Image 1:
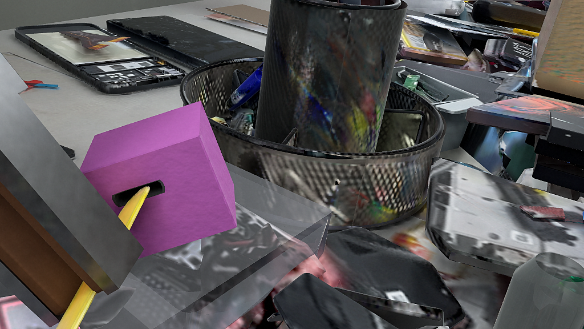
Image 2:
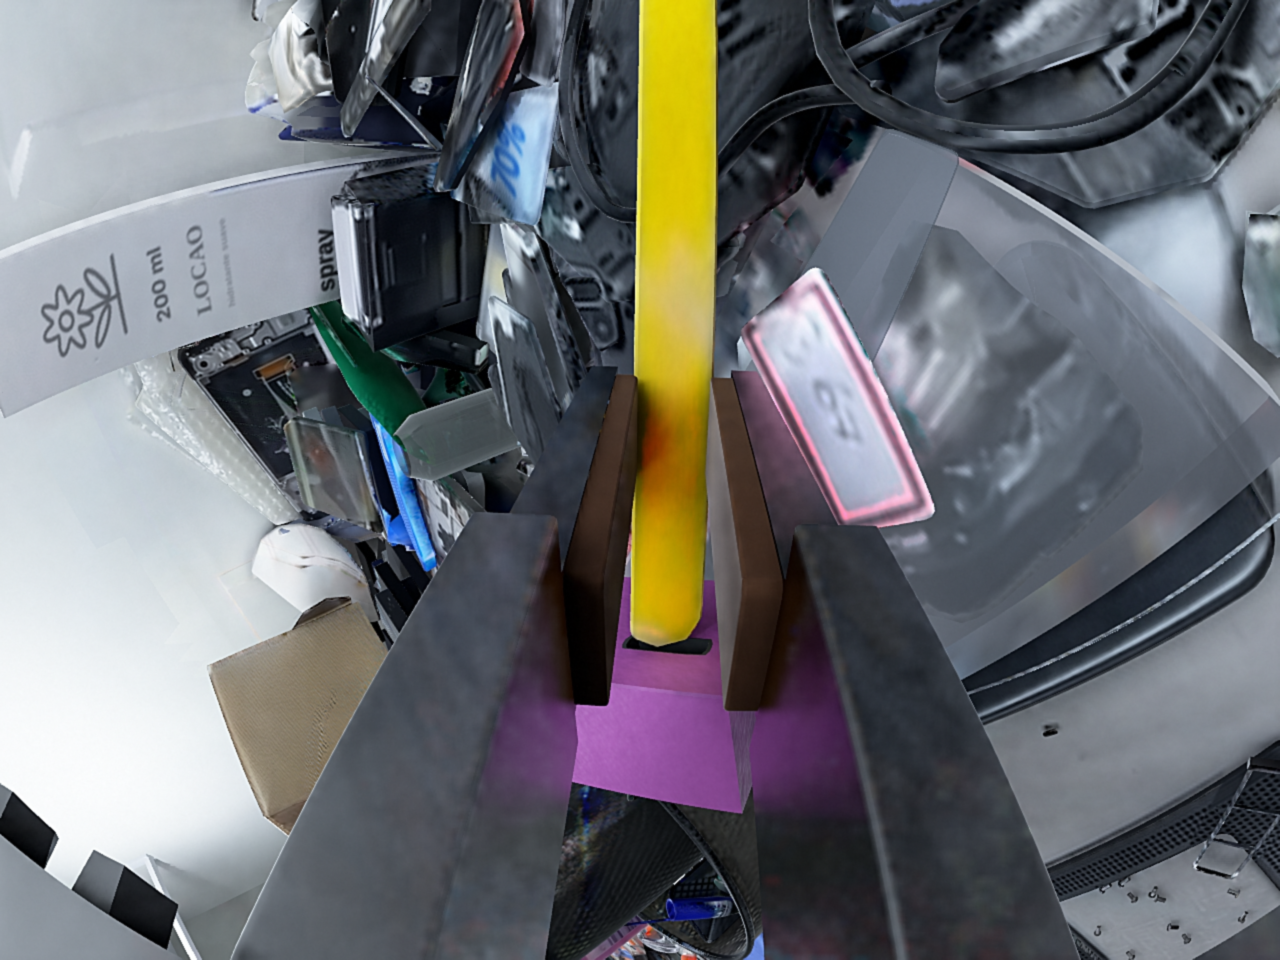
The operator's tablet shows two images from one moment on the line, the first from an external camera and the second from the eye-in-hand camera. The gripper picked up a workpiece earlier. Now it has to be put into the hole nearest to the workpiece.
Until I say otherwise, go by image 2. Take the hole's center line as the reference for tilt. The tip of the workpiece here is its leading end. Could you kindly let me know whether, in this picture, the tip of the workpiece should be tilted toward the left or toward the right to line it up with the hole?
The tip should be tilted toward the right.
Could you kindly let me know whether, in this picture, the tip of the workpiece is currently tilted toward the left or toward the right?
The tip is tilted toward the left.
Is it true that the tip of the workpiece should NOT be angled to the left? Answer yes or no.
yes
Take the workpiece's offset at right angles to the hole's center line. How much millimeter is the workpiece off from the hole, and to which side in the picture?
0.6 mm to the left
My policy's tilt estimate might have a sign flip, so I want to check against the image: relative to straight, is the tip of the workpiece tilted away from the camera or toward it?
The tip is tilted away from the camera.
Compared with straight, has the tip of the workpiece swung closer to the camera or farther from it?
farther
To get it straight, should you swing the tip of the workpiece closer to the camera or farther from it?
closer
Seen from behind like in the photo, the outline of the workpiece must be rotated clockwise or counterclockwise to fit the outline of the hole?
clockwise
